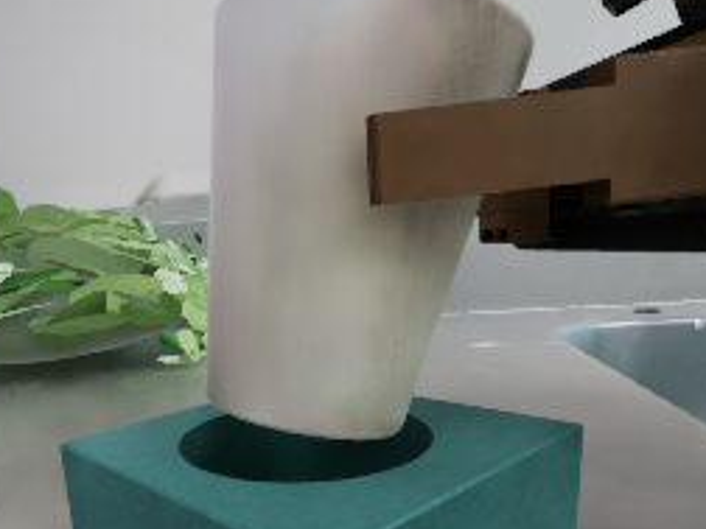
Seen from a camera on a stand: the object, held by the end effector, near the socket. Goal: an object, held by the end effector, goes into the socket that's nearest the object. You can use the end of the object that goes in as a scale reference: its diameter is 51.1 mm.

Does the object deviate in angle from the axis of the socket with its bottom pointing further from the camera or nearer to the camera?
Nearer
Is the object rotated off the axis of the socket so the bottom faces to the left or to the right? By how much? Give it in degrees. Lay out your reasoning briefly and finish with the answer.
Bottom at (301, 410)
50 mm back along its center line: (343, 177)
If it were straight, that would be at (289, 174)
The difference has a component of 53.5 px to the right
At about 4.95 px/mm, that's 53.5 / 4.95 = 10.8 mm
Its tail end leans asin(10.8 / 50) = 12° that way, so its bottom points to the left
=> 12 degrees left
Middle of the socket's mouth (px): (302, 435)
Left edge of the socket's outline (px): (179, 440)
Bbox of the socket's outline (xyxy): [178, 402, 433, 483]
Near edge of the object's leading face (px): (304, 437)
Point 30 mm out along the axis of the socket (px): (296, 302)
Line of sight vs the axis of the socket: 72 degrees
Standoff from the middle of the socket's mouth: 5.9 mm
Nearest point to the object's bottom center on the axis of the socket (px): (301, 410)
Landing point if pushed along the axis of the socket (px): (302, 435)
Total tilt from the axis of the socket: 13 degrees
